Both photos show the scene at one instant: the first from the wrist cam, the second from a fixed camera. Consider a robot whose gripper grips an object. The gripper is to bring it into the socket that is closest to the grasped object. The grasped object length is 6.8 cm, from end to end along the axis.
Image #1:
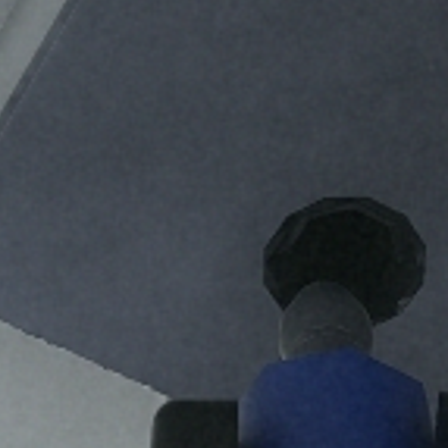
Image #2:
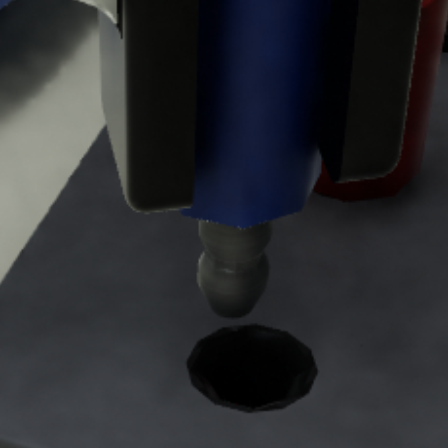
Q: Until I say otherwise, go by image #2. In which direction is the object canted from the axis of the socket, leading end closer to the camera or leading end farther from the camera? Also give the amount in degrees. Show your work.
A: If it were straight, the object would be seen about 49° from end-on
It's seen about 49° from end-on
Its back end leans 49 - 49 = 0°
=> 0°

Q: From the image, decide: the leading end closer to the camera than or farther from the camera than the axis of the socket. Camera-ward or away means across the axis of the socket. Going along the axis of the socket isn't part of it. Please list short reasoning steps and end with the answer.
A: Image #2: leading end at [231, 305], socket at [251, 367]
Image #1: leading end at [323, 302], socket at [344, 265]
Let g be the gap along the axis, d the offset away from image #2's camera, and s the offset to the right in image #2
s ≈ -2.9 mm
In image #2 it looks 6.9 mm out along the axis: 0.73 g + 0.68 d + 0.01 s = 6.9
In image #1 it looks 3.0 mm out along the axis: 0.56 g - 0.77 d + 0.32 s = 3.0
Solving: g = 8.5 mm, d = 1.1 mm
=> farther

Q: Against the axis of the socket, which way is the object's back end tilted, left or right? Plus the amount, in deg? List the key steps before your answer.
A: Leading end at [231, 305]
30 mm back along its center line: [242, 85]
If it were straight, that would be at [250, 84]
The difference has a component of 7.2 px left
At about 9.91 px/mm, that's 7.2 / 9.91 = 0.7 mm
Its back end leans asin(0.7 / 30) = 1° that way, so its leading end points right
=> left, 1°

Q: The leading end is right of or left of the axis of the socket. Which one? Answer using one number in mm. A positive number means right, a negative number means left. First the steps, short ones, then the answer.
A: Leading end at [231, 305], socket at [251, 367]
Gap along the axis ≈ 8.5 mm
Pushed straight in, it lands at [227, 359]
Its miss has a component of 24.9 px left
Scale that way ≈ 8.52 px/mm
Offset = 24.9 / 8.52 = 2.9 mm
=> -2.9
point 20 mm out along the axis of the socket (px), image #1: [362, 399]
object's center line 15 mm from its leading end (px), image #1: [330, 409]
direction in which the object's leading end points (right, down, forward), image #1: [0.01, -0.46, 0.89]
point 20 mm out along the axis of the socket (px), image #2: [264, 234]
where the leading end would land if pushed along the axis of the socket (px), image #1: [317, 249]
